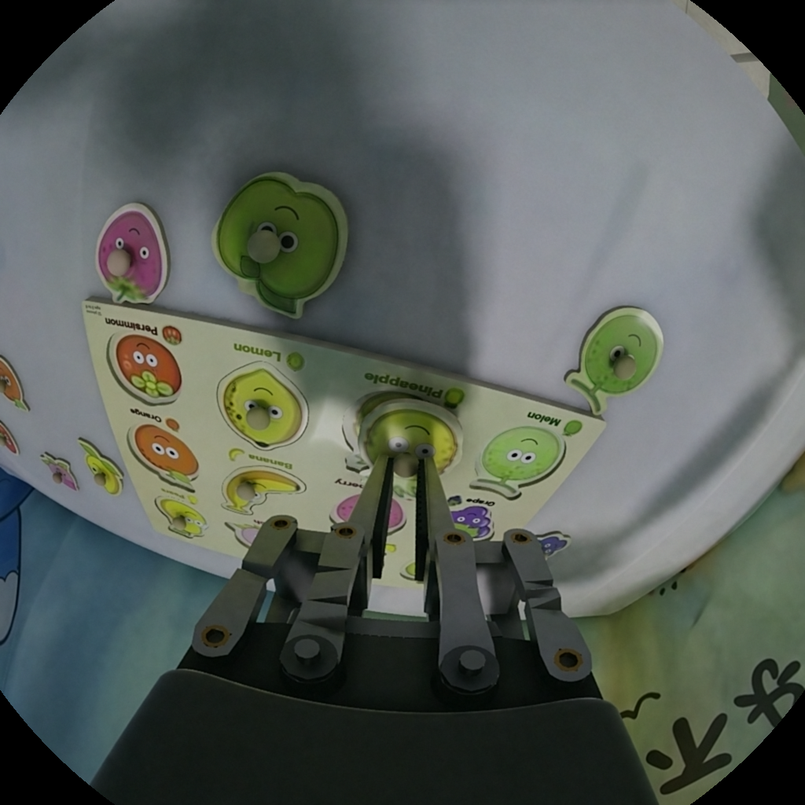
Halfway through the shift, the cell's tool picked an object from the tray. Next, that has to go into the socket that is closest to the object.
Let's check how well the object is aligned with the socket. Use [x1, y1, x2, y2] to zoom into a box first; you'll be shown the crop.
[320, 270, 560, 510]
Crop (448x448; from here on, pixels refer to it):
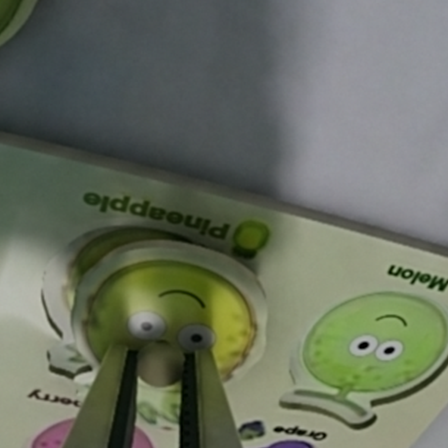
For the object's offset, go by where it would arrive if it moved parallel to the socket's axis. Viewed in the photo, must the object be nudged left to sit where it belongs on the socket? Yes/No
Yes
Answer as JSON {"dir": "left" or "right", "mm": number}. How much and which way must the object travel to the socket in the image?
{"dir": "left", "mm": 9.2}
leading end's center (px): (164, 342)
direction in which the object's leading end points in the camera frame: [0.06, -0.55, 0.83]
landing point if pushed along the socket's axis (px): (163, 316)
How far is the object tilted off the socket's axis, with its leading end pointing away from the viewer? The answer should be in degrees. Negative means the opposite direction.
2.6
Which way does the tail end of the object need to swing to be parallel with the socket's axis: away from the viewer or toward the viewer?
away
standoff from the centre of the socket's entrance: 9.8 mm
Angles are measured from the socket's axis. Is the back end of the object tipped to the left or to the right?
left
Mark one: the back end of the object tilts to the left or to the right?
left
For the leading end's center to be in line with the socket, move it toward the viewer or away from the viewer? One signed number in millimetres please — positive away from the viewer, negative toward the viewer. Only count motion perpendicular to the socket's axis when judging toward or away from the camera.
2.2
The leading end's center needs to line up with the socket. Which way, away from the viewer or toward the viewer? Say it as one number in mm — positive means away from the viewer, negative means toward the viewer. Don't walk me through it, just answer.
2.2
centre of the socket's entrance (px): (130, 322)
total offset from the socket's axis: 9.4 mm
